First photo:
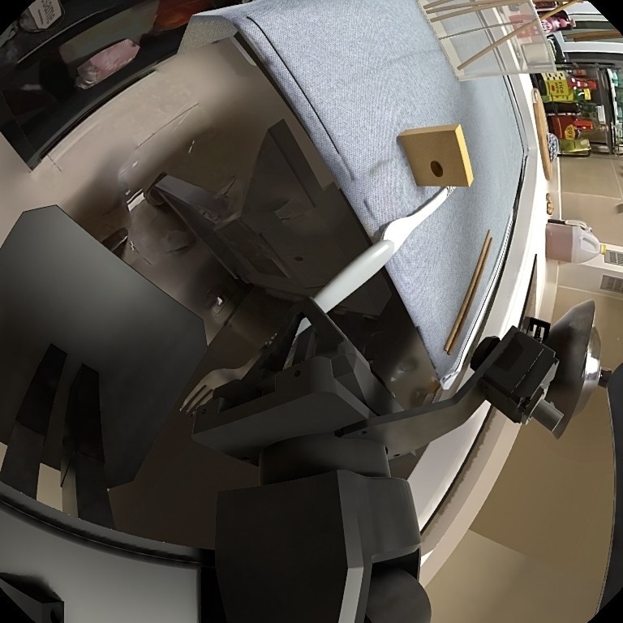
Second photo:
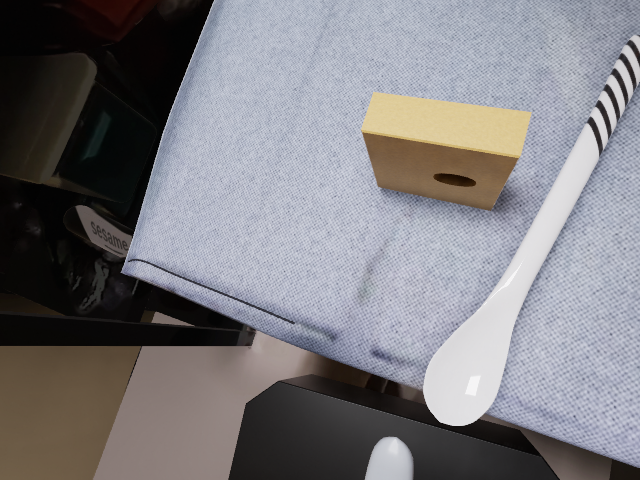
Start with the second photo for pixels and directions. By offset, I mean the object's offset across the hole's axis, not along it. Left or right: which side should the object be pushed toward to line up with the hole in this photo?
left
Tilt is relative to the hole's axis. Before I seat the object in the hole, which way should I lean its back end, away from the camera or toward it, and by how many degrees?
Toward the camera, by 24 degrees.
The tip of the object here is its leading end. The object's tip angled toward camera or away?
toward
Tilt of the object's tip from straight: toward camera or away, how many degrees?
Toward, 24°
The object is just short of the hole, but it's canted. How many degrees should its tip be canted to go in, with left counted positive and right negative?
-5°
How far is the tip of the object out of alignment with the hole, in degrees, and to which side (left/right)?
5 degrees, left
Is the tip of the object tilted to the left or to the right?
The tip is tilted to the left.
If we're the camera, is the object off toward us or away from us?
toward us
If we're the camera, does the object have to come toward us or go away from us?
away from us
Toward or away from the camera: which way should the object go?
Away from the camera
